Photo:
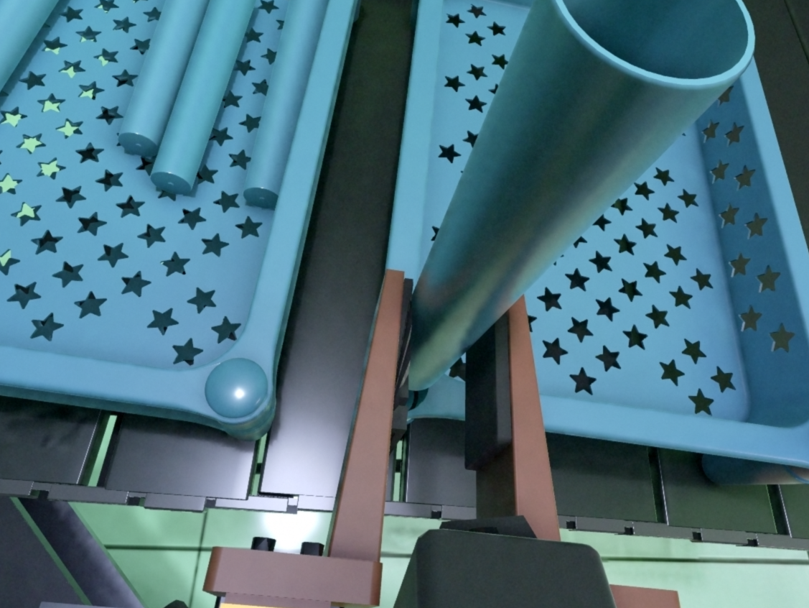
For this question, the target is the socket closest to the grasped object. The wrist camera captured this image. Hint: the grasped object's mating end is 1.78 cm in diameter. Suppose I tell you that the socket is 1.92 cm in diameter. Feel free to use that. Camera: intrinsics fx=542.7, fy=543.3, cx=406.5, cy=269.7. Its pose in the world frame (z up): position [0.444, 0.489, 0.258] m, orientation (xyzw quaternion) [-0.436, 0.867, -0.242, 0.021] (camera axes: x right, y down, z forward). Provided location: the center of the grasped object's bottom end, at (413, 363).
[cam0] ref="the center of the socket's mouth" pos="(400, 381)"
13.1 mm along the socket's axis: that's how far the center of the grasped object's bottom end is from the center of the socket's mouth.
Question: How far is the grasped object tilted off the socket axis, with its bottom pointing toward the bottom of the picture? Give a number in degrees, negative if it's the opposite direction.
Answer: -1

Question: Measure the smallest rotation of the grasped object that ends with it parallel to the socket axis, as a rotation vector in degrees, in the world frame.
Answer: [1, 1, 0]

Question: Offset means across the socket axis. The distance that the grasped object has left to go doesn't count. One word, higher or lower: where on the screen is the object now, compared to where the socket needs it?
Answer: higher

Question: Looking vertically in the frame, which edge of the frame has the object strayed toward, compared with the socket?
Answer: The top edge

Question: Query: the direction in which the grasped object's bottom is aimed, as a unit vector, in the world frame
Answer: [0.01, -0.02, -1.00]

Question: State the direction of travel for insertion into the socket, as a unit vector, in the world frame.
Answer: [0.00, 0.00, -1.00]

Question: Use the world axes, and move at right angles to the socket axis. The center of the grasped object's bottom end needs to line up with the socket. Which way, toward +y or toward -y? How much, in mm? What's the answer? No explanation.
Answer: +y, 3 mm

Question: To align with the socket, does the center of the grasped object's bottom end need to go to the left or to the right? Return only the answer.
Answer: Left

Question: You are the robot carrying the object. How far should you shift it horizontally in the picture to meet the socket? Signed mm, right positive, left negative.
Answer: -2 mm

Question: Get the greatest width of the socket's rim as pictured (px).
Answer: 59 px

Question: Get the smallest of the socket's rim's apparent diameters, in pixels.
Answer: 56 px

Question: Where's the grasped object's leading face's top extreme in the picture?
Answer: (413, 336)

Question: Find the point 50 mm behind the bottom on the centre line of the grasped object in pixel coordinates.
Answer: (452, 305)

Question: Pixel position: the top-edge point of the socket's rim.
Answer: (400, 353)

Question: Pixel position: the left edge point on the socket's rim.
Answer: (370, 380)

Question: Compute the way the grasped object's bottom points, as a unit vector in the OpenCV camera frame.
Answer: [-0.17, 0.42, 0.89]

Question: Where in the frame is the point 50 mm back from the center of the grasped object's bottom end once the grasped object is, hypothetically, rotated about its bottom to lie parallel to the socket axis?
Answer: (453, 301)

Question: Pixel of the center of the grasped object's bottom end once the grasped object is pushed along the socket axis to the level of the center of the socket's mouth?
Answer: (406, 374)
